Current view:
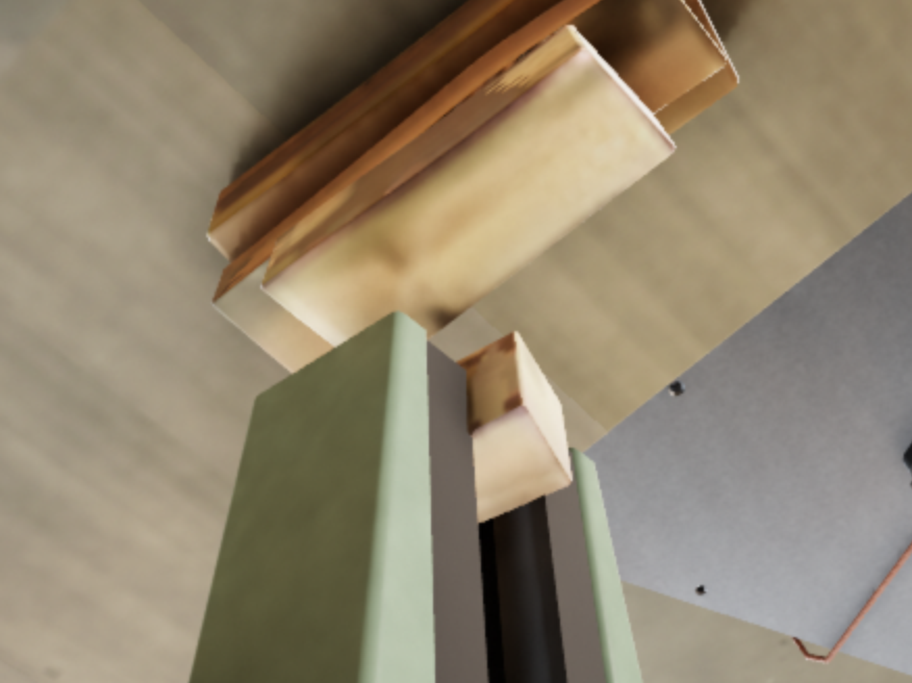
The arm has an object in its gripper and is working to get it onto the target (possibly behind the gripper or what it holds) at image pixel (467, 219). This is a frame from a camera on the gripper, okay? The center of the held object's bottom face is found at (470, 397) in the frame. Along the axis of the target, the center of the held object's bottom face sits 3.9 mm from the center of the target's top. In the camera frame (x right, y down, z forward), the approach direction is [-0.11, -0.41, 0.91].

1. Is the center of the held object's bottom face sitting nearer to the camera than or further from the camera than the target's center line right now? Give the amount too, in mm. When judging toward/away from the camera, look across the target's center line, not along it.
further, 21.4 mm

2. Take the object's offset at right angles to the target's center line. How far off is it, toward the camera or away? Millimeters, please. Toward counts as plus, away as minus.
-21.4 mm

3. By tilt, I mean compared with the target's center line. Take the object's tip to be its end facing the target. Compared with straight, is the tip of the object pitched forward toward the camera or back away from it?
The tip is pitched forward toward the camera.

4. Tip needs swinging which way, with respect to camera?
Away from the camera.

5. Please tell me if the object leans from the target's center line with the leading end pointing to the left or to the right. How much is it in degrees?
left, 1 degree

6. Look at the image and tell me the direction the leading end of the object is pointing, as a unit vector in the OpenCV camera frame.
[-0.12, -0.66, 0.74]

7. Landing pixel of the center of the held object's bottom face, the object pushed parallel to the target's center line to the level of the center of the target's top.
(469, 380)

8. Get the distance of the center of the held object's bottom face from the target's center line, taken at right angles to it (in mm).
21.4 mm
